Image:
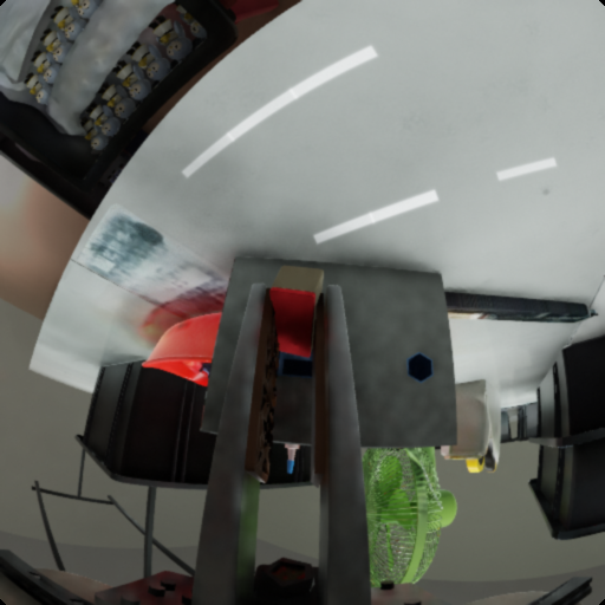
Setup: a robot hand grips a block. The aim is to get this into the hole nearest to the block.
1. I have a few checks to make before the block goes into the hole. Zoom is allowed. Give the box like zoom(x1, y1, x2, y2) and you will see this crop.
zoom(220, 240, 360, 380)
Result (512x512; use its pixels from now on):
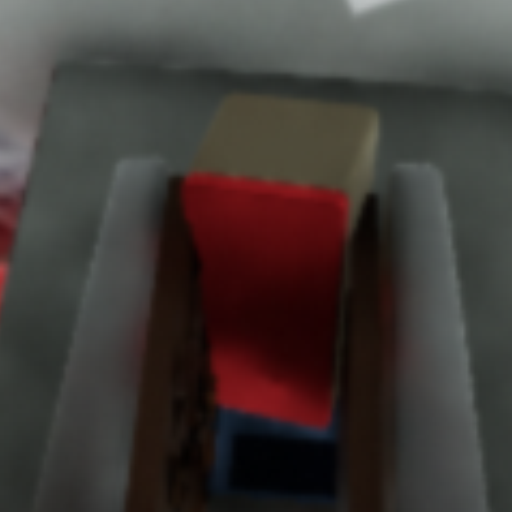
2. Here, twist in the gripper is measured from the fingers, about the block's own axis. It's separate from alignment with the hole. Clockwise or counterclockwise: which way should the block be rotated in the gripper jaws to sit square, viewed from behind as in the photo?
Counterclockwise
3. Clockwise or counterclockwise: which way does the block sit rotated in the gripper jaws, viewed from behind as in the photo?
Clockwise
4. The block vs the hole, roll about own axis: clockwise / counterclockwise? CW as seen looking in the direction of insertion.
Clockwise
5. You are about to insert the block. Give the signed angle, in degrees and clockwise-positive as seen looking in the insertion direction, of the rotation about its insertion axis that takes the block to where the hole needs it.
-12°
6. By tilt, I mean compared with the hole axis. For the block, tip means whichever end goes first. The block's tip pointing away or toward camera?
toward
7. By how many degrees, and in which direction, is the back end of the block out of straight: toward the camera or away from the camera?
10°, away from the camera
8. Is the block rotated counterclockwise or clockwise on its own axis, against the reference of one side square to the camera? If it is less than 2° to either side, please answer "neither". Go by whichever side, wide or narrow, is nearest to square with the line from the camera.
Clockwise
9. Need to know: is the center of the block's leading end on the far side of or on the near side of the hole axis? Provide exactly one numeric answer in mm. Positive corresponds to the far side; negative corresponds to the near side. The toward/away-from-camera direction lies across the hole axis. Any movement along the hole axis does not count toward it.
3.4
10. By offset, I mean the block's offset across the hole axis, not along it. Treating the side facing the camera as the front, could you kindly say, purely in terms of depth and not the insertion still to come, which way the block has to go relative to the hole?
Toward the front
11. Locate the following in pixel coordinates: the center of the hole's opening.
(284, 438)
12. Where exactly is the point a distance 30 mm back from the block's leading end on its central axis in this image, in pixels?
(276, 173)
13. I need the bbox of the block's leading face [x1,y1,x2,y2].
[212, 324, 353, 435]
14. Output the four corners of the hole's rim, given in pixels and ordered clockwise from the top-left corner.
(223, 380), (354, 391), (347, 498), (211, 486)
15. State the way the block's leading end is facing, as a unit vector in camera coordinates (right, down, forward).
[0.01, 0.61, 0.80]
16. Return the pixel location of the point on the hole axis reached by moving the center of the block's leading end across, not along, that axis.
(283, 412)
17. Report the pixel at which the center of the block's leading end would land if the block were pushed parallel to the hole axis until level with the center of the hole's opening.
(285, 407)
